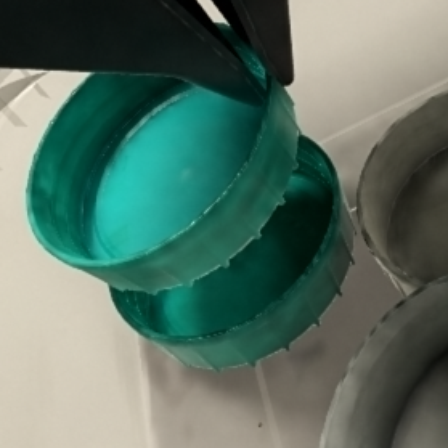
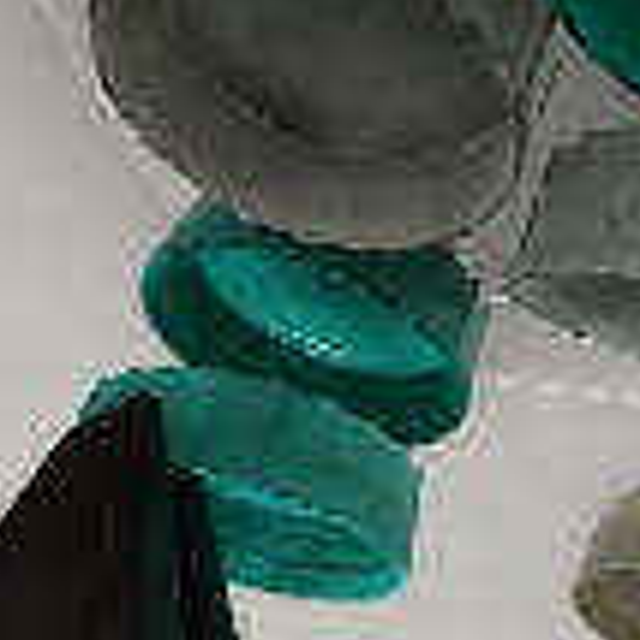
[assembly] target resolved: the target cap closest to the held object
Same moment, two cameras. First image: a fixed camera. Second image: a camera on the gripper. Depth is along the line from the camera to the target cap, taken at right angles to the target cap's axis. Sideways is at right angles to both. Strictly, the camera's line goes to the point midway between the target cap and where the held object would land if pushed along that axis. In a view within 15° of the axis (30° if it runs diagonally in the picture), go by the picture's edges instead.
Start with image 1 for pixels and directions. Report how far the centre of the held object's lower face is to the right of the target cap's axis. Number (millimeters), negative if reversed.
0.0

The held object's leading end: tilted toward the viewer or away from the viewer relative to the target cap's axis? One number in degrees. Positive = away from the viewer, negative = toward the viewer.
+5

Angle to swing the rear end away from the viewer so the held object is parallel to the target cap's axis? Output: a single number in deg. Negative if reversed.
+5

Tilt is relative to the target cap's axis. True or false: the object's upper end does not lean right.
true

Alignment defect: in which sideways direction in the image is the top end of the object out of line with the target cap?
Left
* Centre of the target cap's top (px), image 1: [221, 221]
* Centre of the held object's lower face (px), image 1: [188, 172]
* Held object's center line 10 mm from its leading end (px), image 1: [152, 138]
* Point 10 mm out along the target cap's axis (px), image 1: [195, 183]
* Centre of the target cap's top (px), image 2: [295, 354]
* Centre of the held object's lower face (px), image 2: [252, 441]
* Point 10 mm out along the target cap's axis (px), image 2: [262, 423]
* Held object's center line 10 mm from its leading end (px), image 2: [230, 521]
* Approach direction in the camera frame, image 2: [0.44, -0.82, 0.37]
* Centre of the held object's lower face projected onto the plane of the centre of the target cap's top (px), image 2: [294, 354]
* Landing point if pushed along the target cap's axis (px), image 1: [221, 221]

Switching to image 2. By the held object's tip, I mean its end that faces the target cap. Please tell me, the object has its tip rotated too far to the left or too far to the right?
Too far to the left.

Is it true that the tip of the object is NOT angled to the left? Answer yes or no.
no
